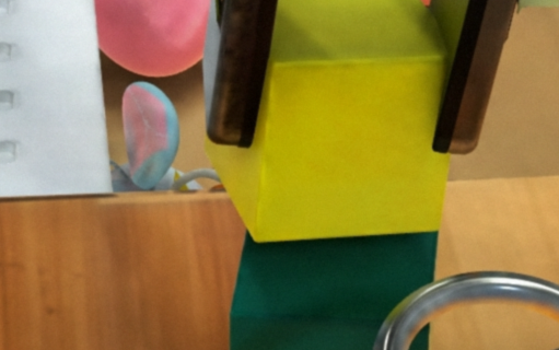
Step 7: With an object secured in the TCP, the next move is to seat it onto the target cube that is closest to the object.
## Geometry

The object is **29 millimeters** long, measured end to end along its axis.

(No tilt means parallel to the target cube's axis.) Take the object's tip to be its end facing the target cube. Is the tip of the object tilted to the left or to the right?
The tip is tilted to the left.

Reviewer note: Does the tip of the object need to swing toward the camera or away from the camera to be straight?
The tip needs to swing 4° away from the camera.

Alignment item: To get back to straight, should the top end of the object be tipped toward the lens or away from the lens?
The top end should be tipped 4° toward the lens.

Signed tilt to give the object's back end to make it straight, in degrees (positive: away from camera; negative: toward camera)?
-4°

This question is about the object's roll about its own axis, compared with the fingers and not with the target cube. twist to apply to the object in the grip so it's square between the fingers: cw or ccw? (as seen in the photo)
cw

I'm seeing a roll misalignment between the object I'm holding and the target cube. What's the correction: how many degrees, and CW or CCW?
22° CW

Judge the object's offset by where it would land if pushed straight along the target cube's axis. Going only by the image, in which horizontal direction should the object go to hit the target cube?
Rightward

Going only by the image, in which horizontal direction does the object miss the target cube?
Leftward

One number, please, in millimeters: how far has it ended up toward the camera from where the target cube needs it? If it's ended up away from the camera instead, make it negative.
-8.1 mm
